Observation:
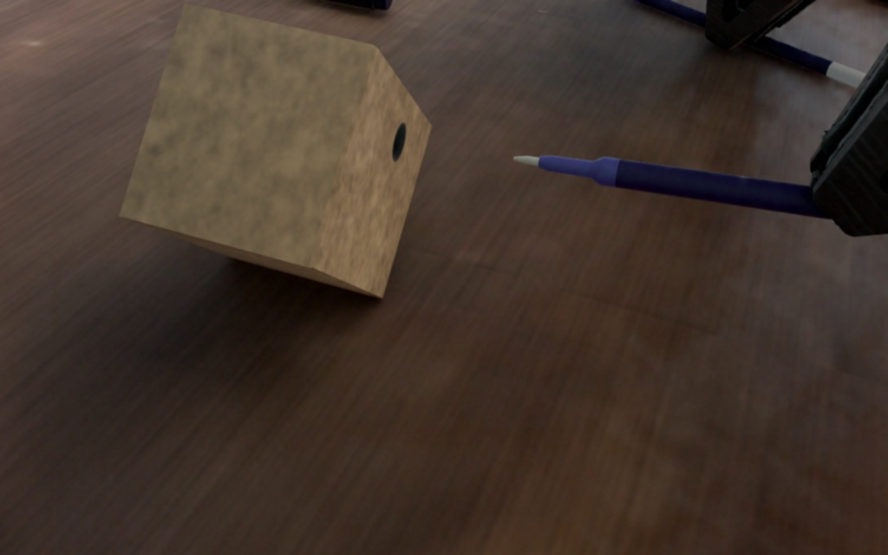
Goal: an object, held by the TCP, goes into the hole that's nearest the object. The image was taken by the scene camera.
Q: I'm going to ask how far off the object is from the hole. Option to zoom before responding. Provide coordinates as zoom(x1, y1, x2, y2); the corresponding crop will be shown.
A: zoom(330, 0, 640, 310)
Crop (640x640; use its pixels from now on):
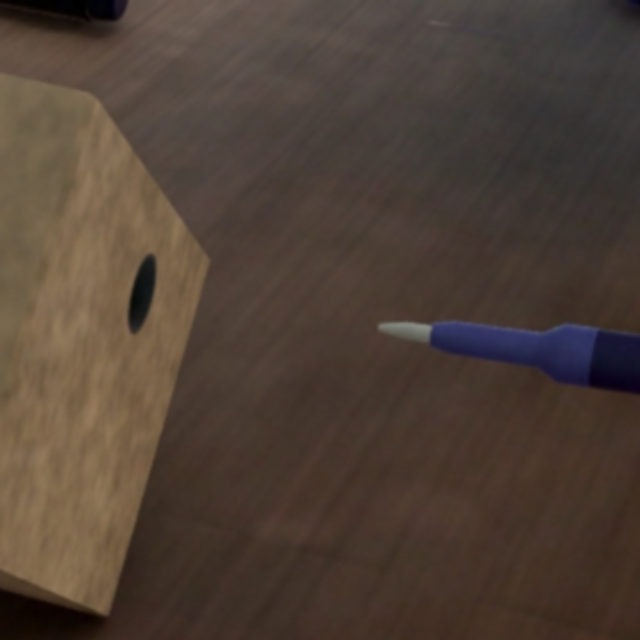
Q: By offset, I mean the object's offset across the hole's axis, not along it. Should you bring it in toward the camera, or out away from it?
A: Out away from it
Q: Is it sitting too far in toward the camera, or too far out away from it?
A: Too far in toward the camera
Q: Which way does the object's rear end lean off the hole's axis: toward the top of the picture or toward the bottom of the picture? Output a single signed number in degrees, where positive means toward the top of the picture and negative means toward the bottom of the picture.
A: 5
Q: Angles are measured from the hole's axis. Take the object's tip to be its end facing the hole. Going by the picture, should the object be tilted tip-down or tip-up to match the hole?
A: tip-up
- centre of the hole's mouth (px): (142, 294)
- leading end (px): (379, 327)
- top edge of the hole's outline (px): (150, 257)
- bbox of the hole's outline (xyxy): [129, 257, 155, 330]
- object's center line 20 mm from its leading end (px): (594, 358)
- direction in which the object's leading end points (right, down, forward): [-0.95, -0.17, 0.26]
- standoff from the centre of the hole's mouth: 23.7 mm
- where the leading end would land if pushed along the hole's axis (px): (138, 270)
